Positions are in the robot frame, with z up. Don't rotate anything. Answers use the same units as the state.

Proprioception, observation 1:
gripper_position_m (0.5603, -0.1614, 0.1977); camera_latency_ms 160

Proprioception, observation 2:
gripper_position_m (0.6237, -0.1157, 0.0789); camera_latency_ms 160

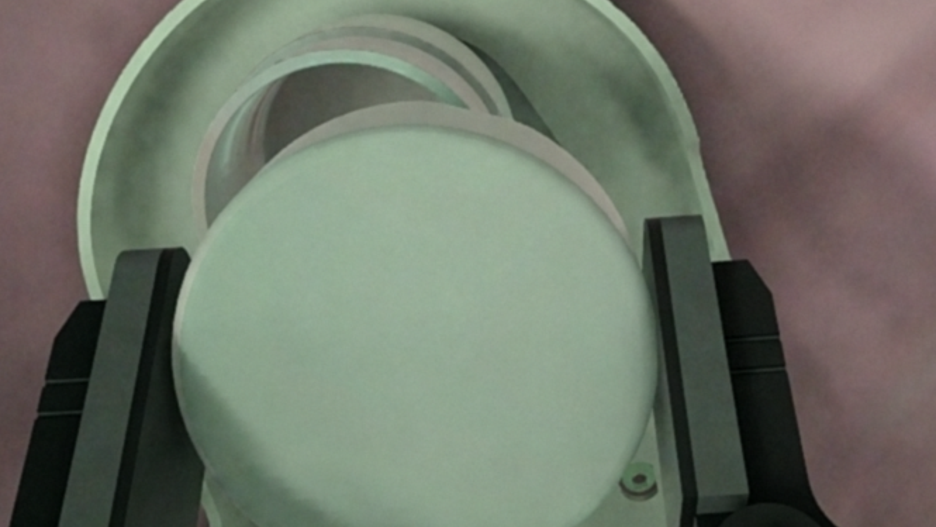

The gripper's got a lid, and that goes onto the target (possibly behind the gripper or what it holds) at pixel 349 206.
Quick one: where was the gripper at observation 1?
(0.5603, -0.1614, 0.1977)
